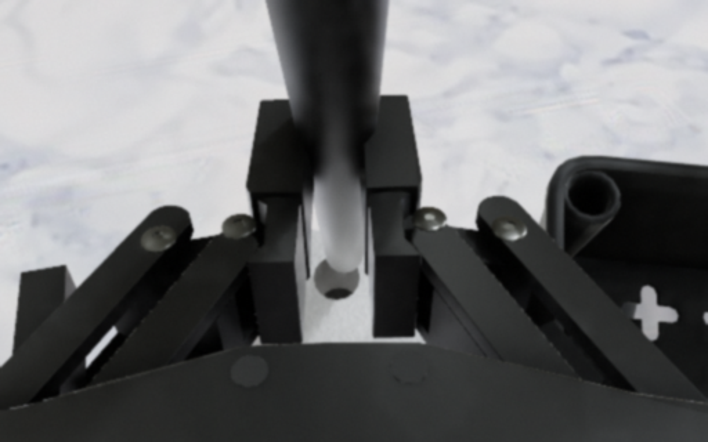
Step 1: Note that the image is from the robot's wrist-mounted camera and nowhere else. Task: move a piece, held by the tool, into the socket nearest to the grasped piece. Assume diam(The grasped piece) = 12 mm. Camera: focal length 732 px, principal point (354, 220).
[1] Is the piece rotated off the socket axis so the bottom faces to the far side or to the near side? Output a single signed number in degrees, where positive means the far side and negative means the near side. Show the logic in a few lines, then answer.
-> If it were straight, the piece would be seen about 20° from end-on
It's seen about 9° from end-on
Its rear end leans 20 - 9 = 11° to the near side, so its bottom points to the far side
Answer: 11

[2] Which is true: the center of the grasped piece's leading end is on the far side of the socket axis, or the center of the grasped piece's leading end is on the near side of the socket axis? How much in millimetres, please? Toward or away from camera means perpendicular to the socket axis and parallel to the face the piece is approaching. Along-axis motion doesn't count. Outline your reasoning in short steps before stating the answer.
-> Bottom at (344, 254), socket at (336, 277)
Gap along the axis ≈ 14.0 mm
Pushed straight in, it lands at (345, 268)
Its miss has a component of 8.1 px to the far side
Scale that way ≈ 2.79 px/mm
Offset = 8.1 / 2.79 = 2.9 mm
Answer: 2.9 mm to the far side

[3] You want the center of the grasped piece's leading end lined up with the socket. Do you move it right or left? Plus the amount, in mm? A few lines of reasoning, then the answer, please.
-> Bottom at (344, 254), socket at (336, 277)
Gap along the axis ≈ 14.0 mm
Pushed straight in, it lands at (345, 268)
Its miss has a component of 9.0 px right
Scale that way ≈ 2.95 px/mm
Offset = 9.0 / 2.95 = 3.1 mm
Answer: 3.1 mm left
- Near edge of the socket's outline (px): (338, 299)
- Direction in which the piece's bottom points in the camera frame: [0.00, 0.20, 0.98]
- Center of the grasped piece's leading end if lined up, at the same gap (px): (335, 263)
